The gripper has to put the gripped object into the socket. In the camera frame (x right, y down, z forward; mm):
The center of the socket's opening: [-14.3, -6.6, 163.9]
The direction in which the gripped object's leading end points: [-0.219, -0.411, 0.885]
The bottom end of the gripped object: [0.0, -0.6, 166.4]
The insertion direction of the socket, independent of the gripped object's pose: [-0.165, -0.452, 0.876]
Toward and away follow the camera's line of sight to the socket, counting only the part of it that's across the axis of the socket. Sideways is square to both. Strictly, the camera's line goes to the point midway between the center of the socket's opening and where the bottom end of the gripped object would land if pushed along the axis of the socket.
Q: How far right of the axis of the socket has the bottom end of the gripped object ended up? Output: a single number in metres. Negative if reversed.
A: 0.012
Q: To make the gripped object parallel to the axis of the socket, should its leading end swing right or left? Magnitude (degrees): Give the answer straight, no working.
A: 3.6° right
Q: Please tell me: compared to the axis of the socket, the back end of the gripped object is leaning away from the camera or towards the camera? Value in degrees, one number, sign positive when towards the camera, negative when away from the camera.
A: 1.6
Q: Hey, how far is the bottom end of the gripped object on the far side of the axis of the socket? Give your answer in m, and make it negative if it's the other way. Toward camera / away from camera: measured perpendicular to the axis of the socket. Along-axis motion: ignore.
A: 0.010
